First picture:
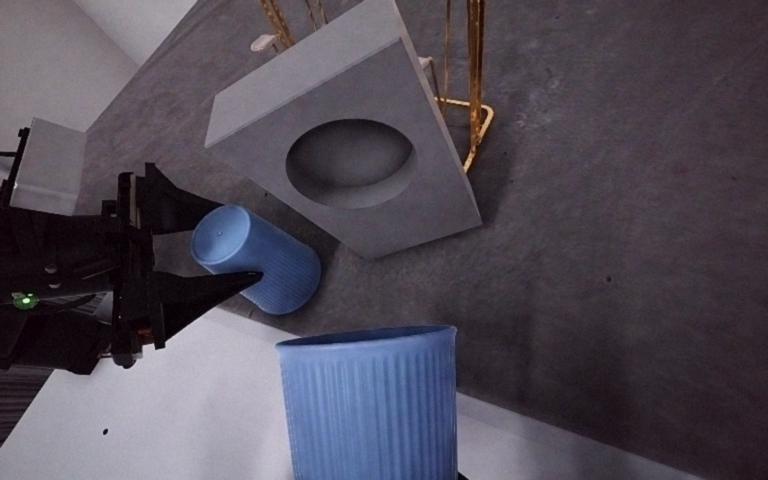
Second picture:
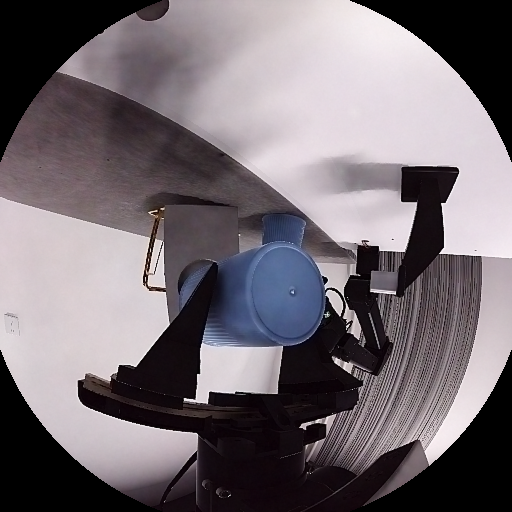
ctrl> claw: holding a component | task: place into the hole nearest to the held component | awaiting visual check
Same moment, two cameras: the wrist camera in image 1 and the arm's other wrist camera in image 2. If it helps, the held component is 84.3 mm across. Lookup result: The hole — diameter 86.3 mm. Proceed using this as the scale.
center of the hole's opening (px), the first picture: [353, 171]
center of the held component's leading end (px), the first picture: [367, 333]
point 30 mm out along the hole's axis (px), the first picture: [356, 209]
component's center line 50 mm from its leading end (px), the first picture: [376, 449]
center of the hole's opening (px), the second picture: [205, 286]
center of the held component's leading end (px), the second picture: [220, 305]
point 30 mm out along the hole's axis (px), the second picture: [208, 288]
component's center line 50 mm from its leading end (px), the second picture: [242, 301]
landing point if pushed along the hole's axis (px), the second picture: [202, 291]
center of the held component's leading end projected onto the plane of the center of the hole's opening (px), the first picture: [353, 162]
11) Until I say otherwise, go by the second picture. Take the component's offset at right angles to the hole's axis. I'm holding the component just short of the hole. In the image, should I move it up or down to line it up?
up
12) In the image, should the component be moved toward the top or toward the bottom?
Top
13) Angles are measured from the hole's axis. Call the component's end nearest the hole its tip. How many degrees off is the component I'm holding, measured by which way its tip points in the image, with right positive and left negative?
-6.8°
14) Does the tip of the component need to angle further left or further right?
Further right
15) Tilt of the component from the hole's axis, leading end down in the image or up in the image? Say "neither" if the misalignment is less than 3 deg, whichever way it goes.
down
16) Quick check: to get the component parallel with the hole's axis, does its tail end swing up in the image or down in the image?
down
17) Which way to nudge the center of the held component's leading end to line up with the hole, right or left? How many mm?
right, 3.9 mm
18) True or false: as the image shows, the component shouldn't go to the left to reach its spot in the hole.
True
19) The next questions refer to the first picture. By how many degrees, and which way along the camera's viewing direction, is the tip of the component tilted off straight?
15.6° toward the camera
